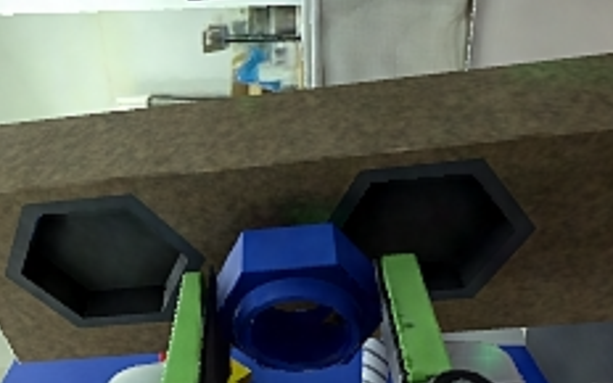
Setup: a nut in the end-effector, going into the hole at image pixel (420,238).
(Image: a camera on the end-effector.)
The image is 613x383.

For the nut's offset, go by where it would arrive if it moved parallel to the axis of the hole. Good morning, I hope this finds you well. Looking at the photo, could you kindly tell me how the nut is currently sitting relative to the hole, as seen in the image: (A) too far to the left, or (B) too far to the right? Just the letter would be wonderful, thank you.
A
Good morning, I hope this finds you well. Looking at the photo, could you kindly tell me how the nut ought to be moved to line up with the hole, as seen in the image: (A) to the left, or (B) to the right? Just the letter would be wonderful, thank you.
B
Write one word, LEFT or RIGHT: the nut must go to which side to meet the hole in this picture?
RIGHT
